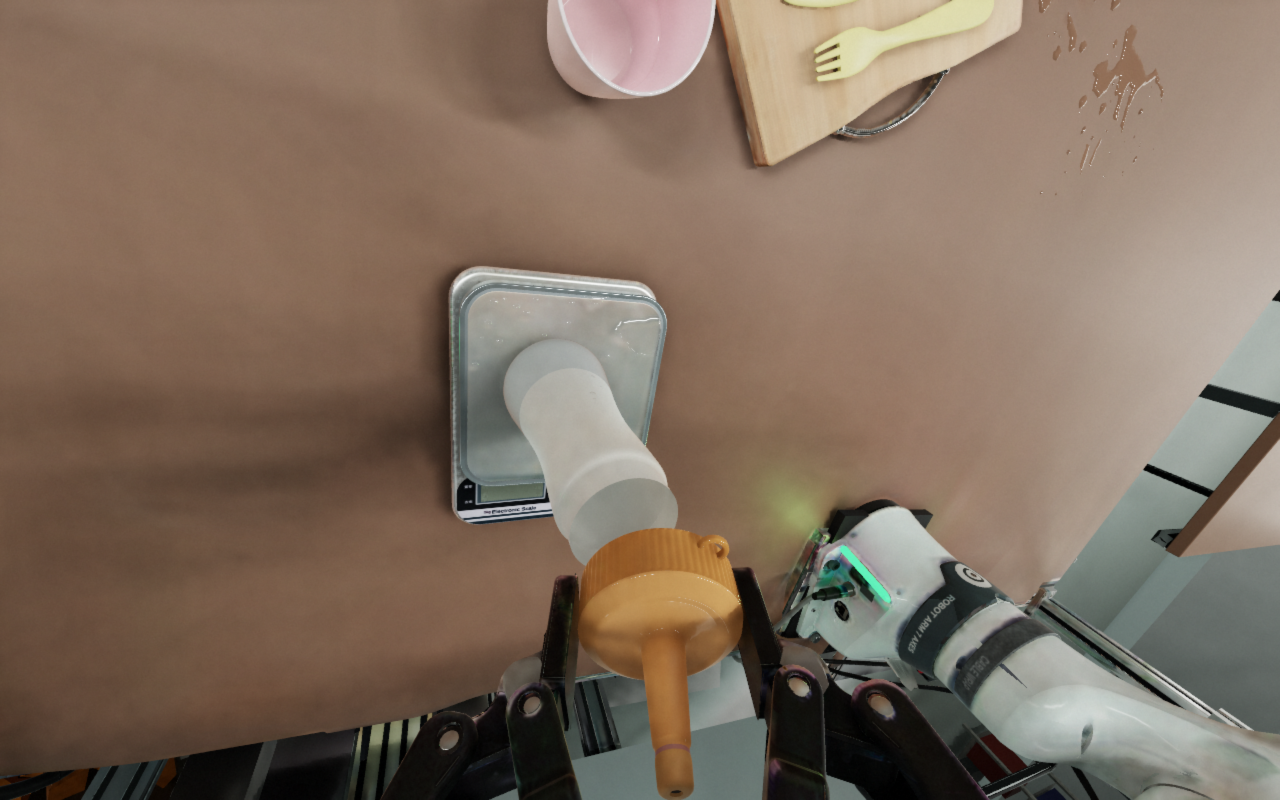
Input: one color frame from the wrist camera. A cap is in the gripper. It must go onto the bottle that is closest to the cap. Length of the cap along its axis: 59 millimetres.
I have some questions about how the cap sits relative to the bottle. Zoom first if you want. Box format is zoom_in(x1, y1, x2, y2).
zoom_in(460, 320, 940, 800)
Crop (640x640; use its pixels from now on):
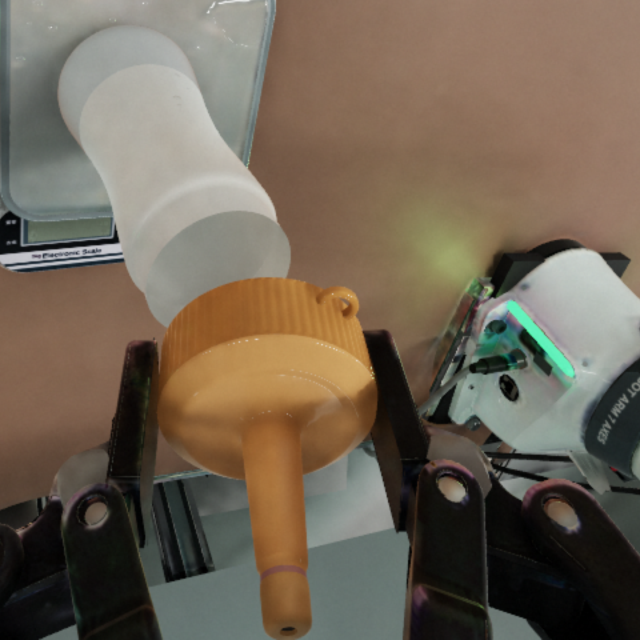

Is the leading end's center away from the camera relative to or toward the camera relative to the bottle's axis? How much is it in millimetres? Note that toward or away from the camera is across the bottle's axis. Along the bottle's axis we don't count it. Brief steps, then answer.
Leading end at (263, 352), bottle at (207, 249)
Gap along the axis ≈ 45.4 mm
Pushed straight on, it lands at (210, 247)
Its miss has a component of 0.2 px toward the camera
Scale that way ≈ 2.3 px/mm
Offset = 0.2 / 2.3 = 0.1 mm
=> toward, 0.1 mm

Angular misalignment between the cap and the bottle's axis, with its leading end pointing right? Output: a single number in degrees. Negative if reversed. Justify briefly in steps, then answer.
Leading end at (263, 352)
50 mm back along its center line: (282, 571)
If it were straight, that would be at (361, 549)
The difference has a component of 80.7 px left
At about 5.37 px/mm, that's 80.7 / 5.37 = 15.0 mm
Its rear end leans asin(15.0 / 50) = 17° that way, so its leading end points right
=> +17

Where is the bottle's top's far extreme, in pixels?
(231, 297)

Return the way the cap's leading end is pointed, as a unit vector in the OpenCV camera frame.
[-0.04, -0.46, 0.89]

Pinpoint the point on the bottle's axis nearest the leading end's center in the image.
(259, 355)
